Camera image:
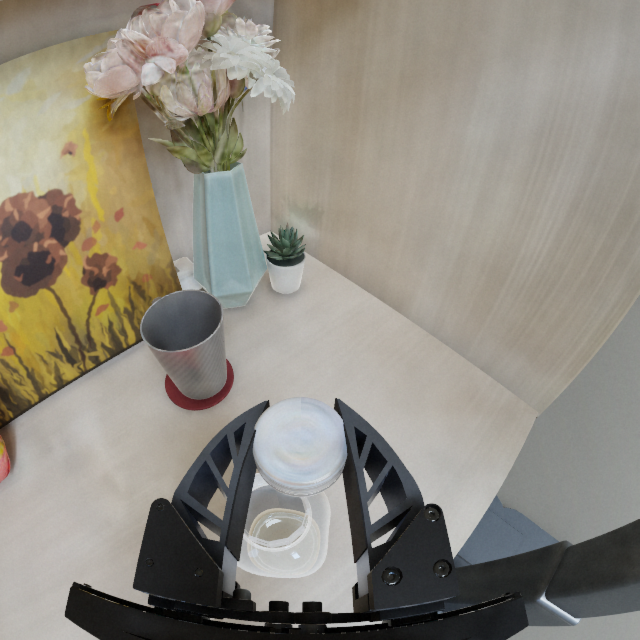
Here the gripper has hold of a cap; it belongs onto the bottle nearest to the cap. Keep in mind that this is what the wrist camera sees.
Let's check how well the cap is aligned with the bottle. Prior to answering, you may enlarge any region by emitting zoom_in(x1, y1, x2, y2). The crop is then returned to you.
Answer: zoom_in(220, 360, 460, 600)
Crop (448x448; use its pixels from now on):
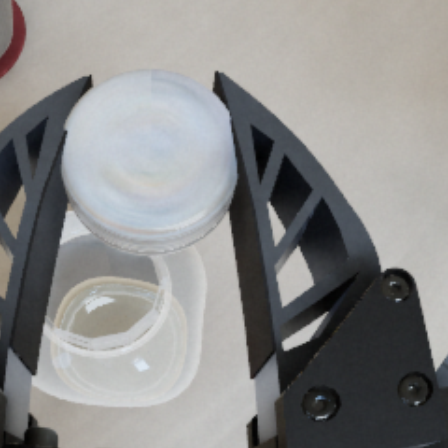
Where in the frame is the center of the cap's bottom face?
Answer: [150, 173]
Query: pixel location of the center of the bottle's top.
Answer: [93, 274]
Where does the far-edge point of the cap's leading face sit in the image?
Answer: [140, 96]
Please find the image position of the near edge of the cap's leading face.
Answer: [162, 255]
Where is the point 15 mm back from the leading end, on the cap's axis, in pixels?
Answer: [150, 155]
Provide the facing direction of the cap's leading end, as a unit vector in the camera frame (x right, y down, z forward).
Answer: [-0.05, 0.62, 0.78]
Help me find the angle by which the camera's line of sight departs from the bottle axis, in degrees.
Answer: 13
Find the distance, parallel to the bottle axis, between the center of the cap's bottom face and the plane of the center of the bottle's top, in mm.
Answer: Hard to tell from nearly end-on: probably 8 to 25 mm. A side view would settle it.
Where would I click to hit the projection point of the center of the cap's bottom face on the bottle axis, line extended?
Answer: [89, 265]
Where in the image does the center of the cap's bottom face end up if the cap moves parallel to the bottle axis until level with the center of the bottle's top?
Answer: [150, 188]
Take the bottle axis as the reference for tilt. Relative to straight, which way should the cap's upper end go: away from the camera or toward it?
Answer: Its upper end should go away from the camera.
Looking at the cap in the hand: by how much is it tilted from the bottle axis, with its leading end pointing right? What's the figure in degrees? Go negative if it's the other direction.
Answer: 1
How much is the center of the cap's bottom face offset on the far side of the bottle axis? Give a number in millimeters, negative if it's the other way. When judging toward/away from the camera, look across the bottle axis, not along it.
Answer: 21
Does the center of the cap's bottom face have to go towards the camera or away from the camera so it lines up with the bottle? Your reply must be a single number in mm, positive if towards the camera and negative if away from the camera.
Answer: 21
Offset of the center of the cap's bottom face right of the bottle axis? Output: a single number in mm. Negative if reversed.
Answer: 16
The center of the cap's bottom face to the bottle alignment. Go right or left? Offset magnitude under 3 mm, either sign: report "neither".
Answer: left
